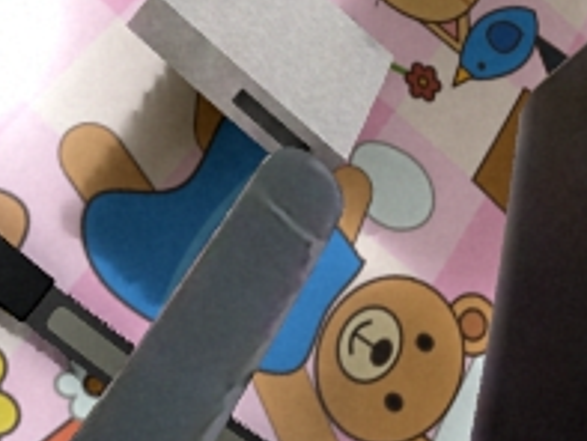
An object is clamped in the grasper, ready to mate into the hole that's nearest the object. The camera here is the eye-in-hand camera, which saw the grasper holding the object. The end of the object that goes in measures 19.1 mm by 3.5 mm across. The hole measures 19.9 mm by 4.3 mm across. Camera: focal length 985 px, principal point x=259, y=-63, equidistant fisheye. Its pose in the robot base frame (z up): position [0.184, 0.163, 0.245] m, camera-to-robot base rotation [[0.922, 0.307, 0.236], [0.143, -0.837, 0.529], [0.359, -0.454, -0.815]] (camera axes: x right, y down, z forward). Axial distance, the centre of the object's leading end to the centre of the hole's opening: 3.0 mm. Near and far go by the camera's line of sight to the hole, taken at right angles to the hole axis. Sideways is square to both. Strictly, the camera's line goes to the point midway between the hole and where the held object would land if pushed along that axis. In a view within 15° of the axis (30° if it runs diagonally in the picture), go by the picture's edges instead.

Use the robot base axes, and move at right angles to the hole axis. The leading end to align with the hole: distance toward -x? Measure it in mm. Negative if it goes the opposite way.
10.7

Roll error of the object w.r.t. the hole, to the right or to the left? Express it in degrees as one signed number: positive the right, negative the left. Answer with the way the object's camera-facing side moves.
2

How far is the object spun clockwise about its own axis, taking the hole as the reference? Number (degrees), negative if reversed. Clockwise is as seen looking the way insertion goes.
2

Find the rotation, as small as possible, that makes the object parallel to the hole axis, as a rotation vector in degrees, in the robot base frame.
[-13, 6, -1]

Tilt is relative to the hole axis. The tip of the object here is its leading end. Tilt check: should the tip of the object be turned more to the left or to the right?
left

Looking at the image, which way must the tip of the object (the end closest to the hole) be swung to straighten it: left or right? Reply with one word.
left

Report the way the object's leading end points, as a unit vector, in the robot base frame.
[0.43, 0.86, -0.27]

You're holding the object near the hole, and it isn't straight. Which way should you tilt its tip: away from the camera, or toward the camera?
away

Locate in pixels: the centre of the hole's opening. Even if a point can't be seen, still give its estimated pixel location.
x=273, y=126

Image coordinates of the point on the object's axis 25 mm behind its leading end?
x=265, y=251

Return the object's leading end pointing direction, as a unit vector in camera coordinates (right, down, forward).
[0.42, -0.47, 0.78]

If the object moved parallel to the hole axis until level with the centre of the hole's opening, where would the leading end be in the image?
x=321, y=158

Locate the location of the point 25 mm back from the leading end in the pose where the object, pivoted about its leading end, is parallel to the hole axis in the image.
x=281, y=234

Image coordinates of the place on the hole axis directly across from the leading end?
x=268, y=133
